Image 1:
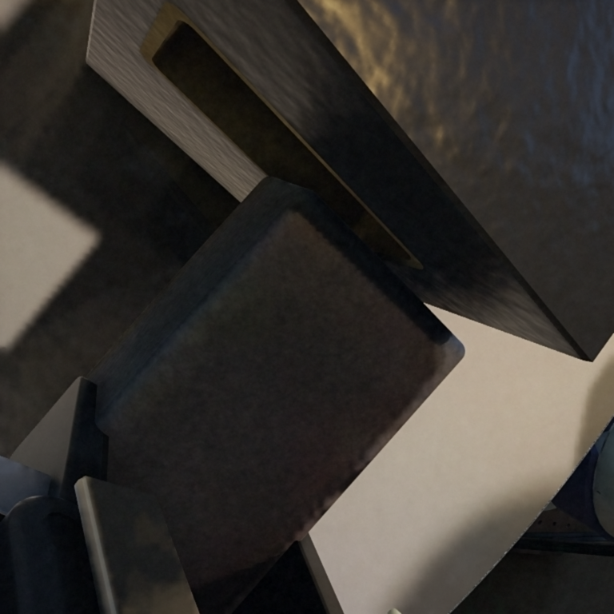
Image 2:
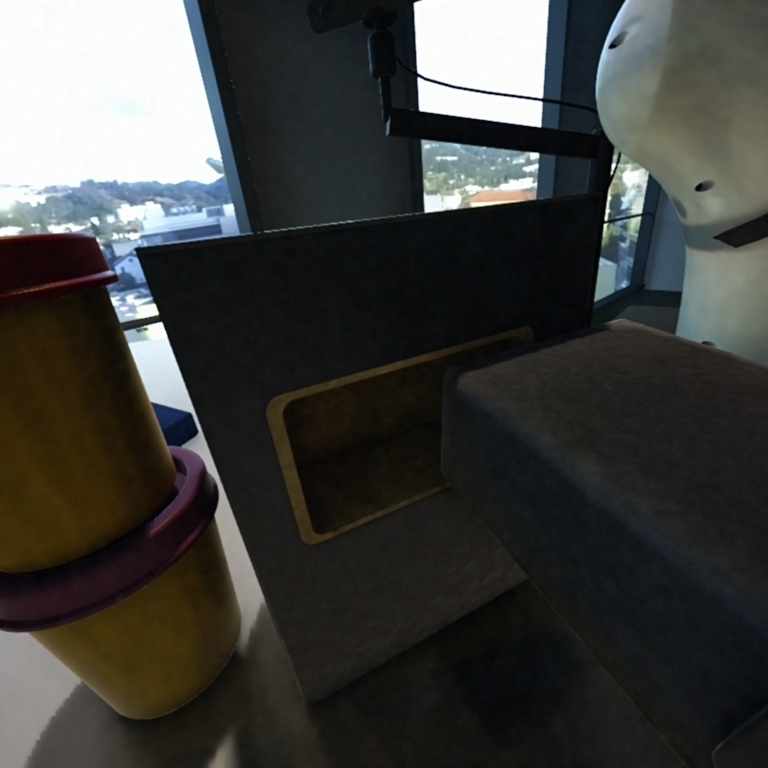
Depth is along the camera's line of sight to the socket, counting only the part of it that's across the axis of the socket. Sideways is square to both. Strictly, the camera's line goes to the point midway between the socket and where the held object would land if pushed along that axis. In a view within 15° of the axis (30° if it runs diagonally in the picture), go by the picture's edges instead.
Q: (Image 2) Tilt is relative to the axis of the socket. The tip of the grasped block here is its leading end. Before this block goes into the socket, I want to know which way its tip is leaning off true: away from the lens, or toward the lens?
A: Toward the lens

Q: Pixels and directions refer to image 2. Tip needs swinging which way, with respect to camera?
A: Away from the camera.

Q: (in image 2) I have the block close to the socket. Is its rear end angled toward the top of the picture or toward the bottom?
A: Bottom

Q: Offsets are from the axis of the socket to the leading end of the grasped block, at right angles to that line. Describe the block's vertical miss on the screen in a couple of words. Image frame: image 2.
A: Too far up

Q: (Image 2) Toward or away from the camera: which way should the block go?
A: Toward the camera

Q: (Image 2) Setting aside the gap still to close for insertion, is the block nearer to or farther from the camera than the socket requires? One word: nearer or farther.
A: farther
